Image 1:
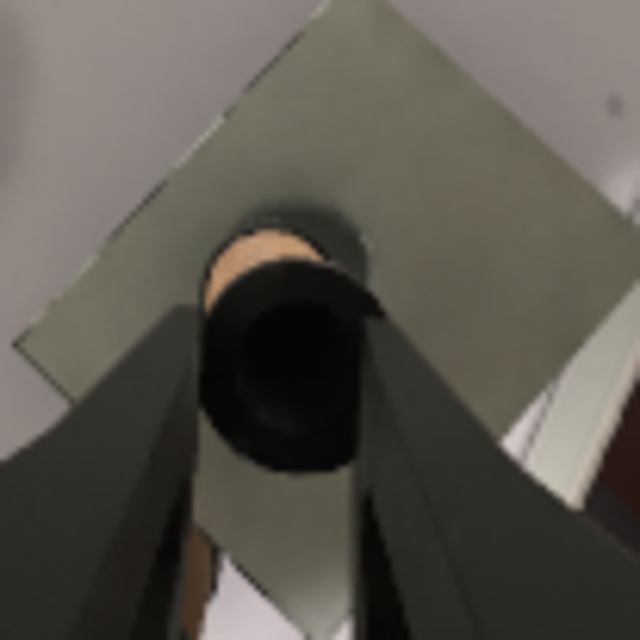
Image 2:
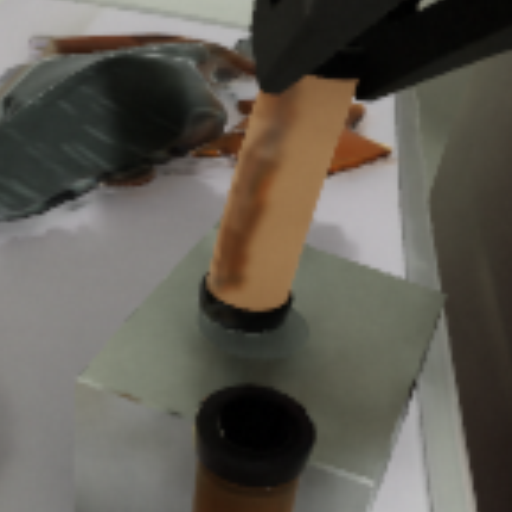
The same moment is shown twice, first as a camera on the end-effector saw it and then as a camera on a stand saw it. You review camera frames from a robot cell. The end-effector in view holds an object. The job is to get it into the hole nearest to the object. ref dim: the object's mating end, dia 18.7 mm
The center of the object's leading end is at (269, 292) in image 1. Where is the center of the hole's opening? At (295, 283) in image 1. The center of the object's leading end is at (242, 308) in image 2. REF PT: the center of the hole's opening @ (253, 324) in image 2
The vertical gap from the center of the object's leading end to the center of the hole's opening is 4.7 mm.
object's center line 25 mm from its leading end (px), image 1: (273, 313)
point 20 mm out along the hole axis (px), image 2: (272, 237)
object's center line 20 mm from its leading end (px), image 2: (263, 216)
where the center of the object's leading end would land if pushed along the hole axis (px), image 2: (238, 328)
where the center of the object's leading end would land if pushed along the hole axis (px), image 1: (269, 288)
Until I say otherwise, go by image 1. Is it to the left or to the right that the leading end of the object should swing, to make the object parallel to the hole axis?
right
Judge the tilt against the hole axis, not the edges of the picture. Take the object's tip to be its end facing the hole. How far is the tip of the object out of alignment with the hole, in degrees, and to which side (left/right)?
2 degrees, left
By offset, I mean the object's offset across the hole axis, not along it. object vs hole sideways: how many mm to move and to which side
3.5 mm, right
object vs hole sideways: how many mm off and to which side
3.5 mm, left
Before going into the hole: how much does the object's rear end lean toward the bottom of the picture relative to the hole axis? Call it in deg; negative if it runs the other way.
-1
